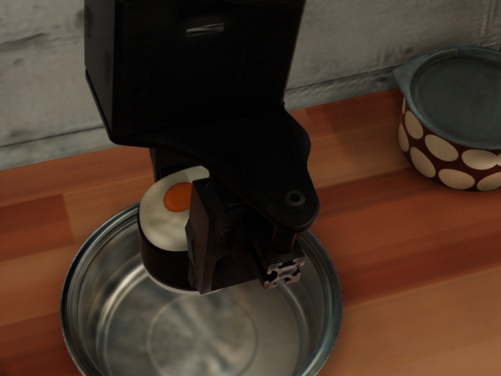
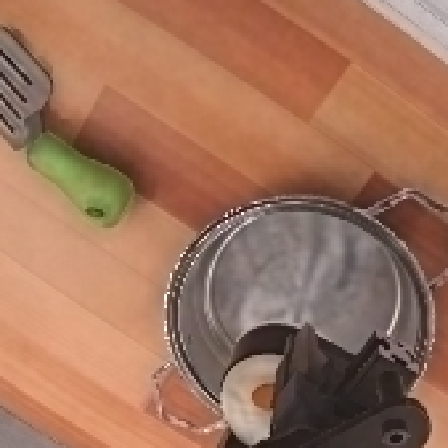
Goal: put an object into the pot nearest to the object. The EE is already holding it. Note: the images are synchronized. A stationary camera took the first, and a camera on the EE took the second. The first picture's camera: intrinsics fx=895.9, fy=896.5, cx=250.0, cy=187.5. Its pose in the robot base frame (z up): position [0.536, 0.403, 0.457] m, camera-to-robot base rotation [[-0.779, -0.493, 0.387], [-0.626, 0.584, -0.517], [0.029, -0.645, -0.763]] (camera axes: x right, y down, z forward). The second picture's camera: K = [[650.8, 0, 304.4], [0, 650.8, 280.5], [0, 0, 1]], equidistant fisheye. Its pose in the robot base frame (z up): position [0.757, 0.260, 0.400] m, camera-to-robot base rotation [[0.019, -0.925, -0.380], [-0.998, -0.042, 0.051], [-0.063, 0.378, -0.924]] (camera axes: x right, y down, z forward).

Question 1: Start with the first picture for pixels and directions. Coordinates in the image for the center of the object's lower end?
(199, 252)
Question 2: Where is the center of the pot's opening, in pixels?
(202, 295)
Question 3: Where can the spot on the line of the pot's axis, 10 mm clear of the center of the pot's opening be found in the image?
(201, 279)
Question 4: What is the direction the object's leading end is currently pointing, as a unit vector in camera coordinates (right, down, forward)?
[-0.04, 0.64, 0.77]
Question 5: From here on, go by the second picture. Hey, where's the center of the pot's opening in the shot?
(297, 330)
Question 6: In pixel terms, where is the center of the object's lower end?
(289, 367)
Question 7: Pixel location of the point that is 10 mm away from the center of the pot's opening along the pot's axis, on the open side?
(295, 343)
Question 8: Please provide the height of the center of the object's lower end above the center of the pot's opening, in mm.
26 mm
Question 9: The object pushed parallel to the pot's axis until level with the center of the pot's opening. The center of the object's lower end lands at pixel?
(295, 330)
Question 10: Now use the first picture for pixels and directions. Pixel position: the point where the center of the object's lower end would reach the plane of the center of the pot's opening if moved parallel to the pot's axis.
(200, 296)
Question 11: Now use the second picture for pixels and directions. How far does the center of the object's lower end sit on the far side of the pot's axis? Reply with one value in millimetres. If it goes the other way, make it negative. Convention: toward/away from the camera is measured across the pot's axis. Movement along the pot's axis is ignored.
0
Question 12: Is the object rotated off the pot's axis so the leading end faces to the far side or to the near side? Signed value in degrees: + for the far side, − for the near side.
-0.6
